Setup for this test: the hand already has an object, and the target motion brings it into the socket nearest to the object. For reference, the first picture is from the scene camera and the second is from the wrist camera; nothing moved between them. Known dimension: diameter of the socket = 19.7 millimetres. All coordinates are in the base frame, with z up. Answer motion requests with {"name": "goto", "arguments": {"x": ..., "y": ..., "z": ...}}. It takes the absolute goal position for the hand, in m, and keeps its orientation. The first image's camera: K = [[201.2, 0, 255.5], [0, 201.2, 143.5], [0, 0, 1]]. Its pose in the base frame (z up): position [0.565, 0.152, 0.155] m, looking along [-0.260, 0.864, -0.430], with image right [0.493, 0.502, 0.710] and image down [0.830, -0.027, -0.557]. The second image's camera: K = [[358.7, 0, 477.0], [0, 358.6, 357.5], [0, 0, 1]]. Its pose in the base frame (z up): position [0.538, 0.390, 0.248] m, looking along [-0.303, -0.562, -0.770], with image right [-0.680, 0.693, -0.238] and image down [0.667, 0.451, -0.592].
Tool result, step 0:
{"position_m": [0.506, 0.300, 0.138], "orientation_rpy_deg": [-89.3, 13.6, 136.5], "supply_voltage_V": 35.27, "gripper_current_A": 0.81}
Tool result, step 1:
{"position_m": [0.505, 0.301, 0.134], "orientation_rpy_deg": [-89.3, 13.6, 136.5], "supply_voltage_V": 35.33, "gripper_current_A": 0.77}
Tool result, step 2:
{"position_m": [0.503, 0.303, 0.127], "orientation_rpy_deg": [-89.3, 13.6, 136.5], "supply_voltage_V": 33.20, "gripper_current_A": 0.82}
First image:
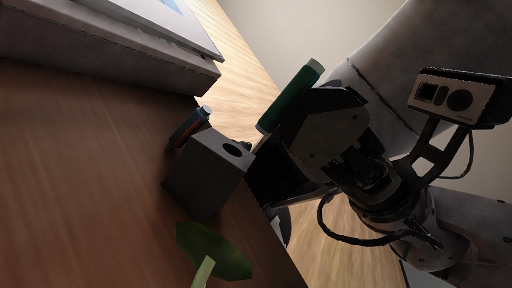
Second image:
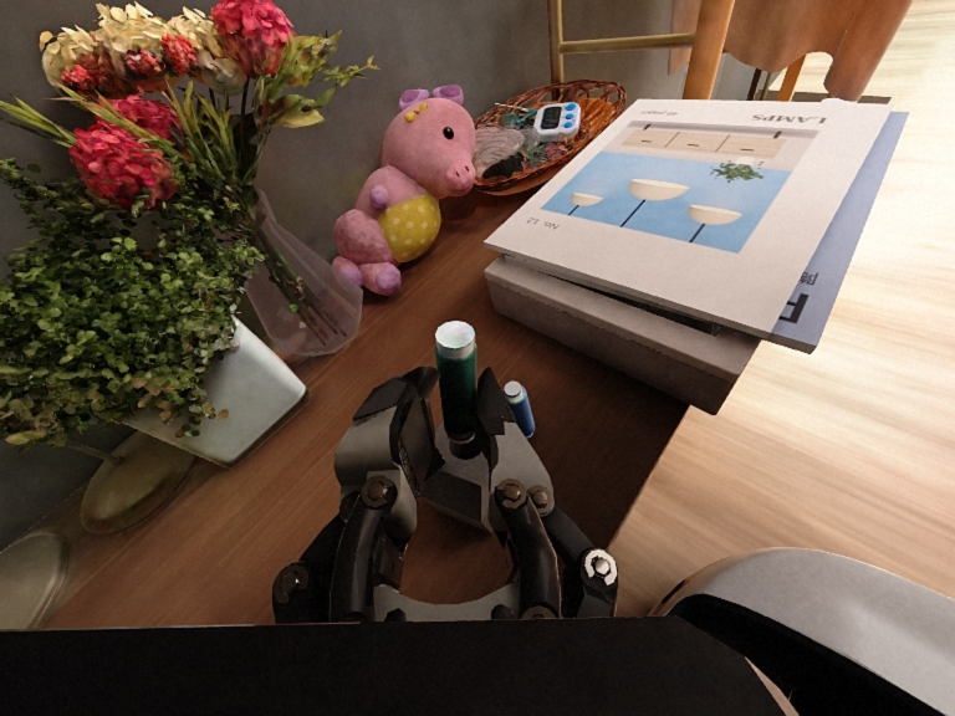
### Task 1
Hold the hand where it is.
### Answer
{"name": "goto", "arguments": {"x": 0.503, "y": 0.303, "z": 0.127}}
